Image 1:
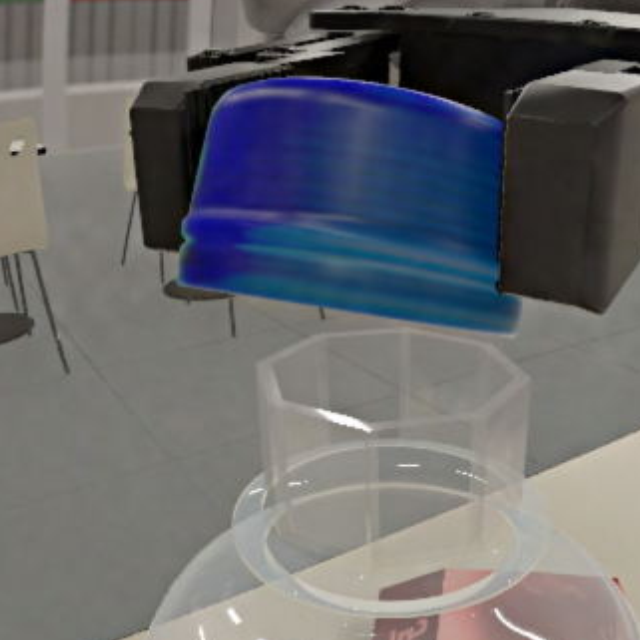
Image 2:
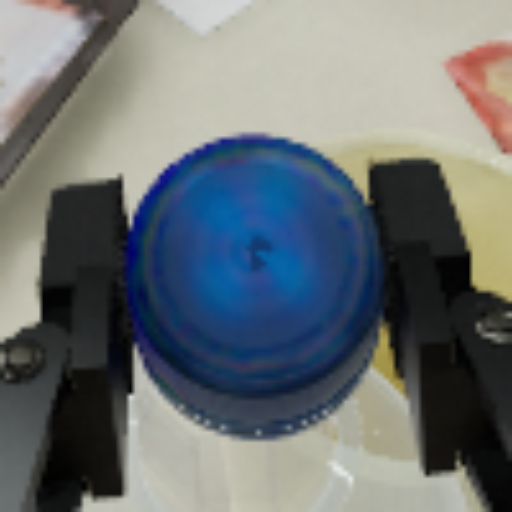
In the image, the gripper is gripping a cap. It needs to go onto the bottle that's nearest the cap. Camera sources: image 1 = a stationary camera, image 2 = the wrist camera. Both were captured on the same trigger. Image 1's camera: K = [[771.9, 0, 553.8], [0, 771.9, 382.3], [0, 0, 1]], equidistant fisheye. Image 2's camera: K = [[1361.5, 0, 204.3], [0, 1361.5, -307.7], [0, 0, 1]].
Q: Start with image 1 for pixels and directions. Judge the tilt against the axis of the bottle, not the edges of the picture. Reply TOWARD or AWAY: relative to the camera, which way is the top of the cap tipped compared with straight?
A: AWAY
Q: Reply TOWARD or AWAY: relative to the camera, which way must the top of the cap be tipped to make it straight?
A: TOWARD
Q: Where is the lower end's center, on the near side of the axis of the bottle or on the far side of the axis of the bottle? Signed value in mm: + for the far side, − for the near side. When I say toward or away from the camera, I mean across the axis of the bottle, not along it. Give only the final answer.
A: -0.3
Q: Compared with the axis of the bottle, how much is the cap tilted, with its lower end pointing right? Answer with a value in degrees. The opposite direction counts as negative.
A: -9
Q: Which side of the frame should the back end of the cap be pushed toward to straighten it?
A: Left
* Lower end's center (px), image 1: [345, 311]
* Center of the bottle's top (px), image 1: [390, 370]
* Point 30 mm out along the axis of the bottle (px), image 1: [403, 39]
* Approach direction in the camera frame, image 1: [-0.09, 0.93, 0.37]
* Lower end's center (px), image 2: [255, 305]
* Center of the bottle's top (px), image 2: [231, 354]
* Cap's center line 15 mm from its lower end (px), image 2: [253, 258]
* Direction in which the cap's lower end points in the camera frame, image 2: [0.04, 0.70, 0.72]
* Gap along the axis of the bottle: 5.9 mm
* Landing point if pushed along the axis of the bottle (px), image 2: [257, 336]
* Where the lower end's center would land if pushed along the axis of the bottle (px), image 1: [346, 371]
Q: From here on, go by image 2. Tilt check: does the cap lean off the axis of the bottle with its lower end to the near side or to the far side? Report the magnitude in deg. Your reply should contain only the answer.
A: Far side, 19°
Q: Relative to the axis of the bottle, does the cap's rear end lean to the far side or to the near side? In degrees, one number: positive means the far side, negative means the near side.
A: -19
